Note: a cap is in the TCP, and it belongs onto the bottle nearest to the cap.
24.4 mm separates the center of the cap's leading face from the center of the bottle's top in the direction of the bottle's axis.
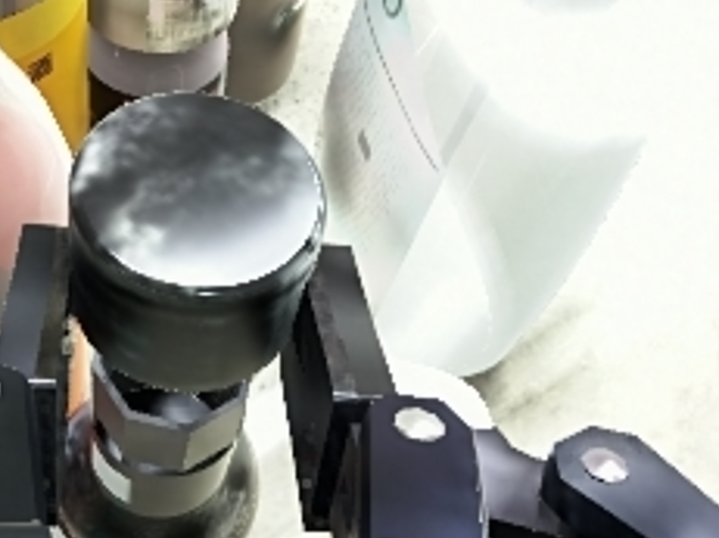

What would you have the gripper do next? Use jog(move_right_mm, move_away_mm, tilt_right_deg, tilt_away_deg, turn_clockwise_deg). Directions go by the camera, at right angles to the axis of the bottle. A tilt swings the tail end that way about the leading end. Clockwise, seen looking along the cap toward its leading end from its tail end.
jog(0.1, 1.0, 0, -3, 0)
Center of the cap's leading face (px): (184, 288)
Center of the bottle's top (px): (176, 353)
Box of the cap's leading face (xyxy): [69, 196, 298, 393]
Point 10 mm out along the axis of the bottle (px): (180, 327)
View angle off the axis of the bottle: 25°
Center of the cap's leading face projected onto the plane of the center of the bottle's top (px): (174, 359)
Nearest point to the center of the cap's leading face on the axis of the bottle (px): (186, 282)
